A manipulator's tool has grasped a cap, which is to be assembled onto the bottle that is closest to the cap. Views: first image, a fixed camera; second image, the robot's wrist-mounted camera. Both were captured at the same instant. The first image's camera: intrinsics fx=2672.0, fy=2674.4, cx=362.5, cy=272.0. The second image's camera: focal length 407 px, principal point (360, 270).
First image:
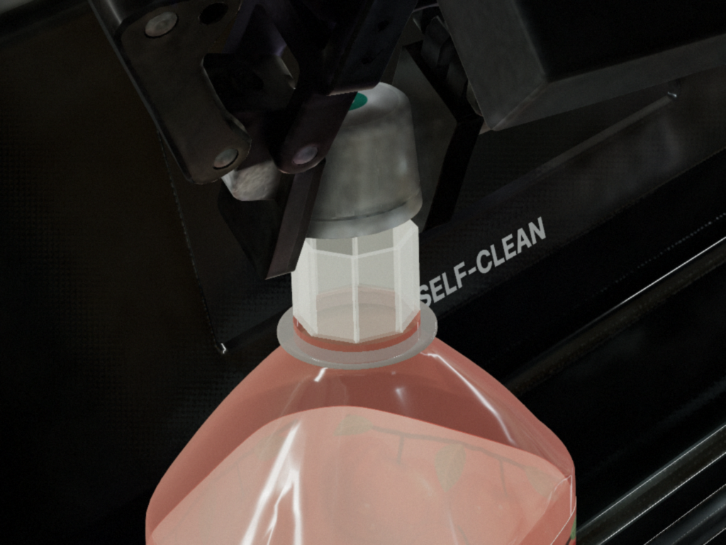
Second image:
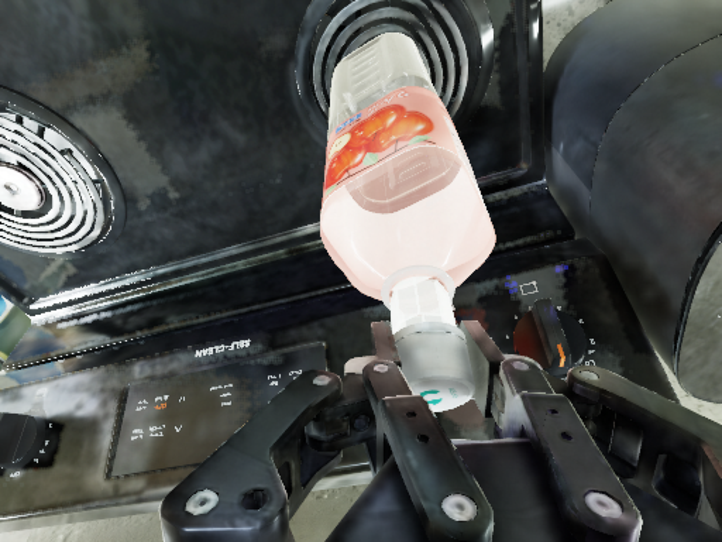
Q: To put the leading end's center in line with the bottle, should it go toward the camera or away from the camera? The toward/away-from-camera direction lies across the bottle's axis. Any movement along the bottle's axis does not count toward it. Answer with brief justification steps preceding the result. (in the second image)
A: The second image: leading end at (426, 342), bottle at (423, 332)
The first image: leading end at (345, 210), bottle at (354, 228)
Let g be the gap along the axis, d the offset away from the second image's camera, and s the offset to the right in the second image
s ≈ 0.4 mm
In the second image it looks 4.1 mm out along the axis: 0.8 g + 0.6 d = 4.1
In the first image it looks -1.6 mm across the axis (right is positive): -0.66 d - 0.75 s = -1.6
Solving: g = 3.6 mm, d = 2.0 mm
=> Toward

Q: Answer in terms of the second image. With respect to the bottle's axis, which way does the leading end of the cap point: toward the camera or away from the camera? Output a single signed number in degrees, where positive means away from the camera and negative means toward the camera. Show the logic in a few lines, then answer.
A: If it were straight, the cap would be seen about 54° from end-on
It's seen about 59° from end-on
Its tail end leans 59 - 54 = 5° away from the camera, so its leading end points toward the camera
=> -5

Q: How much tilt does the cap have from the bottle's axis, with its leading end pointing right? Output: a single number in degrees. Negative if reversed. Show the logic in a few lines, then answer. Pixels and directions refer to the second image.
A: Leading end at (426, 342)
20 mm back along its center line: (433, 388)
If it were straight, that would be at (433, 386)
The difference has a component of 0.0 px left
At about 2.7 px/mm, that's 0.0 / 2.7 = 0.0 mm
Its tail end leans asin(0.0 / 20) = 0° that way
=> 0
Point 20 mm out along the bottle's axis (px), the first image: (350, 139)
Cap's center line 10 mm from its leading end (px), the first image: (340, 164)
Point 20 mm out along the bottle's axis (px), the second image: (430, 375)
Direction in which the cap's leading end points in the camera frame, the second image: [-0.03, -0.74, 0.67]
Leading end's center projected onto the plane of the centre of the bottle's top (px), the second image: (425, 335)
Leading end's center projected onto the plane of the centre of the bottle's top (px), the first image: (346, 225)
